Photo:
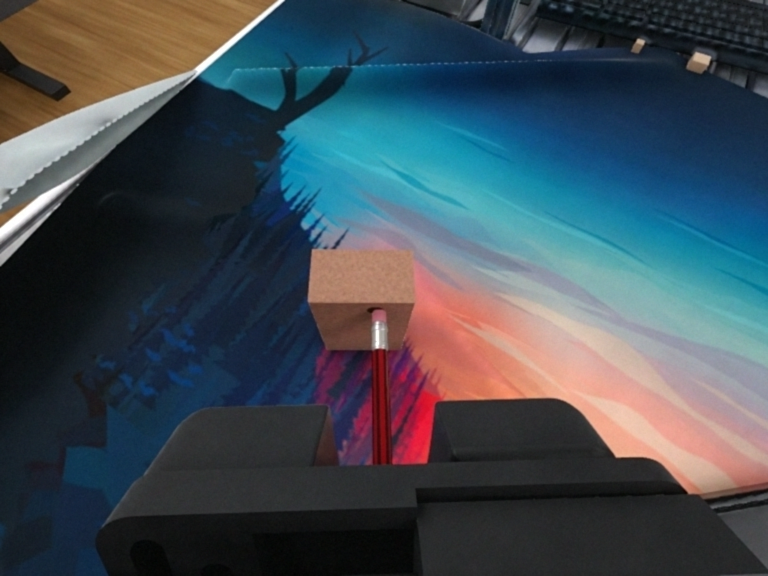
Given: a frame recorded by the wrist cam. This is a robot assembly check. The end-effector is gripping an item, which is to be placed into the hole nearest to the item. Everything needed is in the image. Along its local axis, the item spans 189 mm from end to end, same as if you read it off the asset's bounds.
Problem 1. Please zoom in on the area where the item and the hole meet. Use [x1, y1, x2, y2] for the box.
[330, 280, 430, 380]
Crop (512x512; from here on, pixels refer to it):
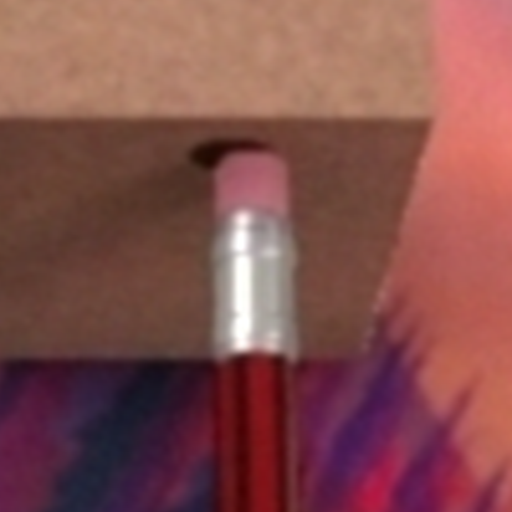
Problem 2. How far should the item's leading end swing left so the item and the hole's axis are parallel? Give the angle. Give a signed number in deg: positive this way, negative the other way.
-1
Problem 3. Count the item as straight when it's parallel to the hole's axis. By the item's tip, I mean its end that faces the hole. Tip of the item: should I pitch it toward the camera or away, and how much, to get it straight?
Toward, 7°
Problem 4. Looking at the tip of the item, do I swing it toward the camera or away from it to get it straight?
Toward
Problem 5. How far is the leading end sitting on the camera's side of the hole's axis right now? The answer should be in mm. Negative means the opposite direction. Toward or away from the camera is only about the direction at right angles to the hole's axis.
-0.7
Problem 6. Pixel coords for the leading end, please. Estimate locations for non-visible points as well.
(251, 163)
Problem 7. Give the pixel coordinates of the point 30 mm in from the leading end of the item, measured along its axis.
(258, 444)
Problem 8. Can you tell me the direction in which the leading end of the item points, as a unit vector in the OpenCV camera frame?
[-0.03, -0.85, 0.53]
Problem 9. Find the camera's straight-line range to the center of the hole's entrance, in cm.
18.9 cm
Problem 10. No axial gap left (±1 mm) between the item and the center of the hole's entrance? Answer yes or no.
yes
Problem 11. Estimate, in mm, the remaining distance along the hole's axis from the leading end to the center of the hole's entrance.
0.7 mm
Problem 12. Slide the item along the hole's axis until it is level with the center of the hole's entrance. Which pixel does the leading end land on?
(251, 157)
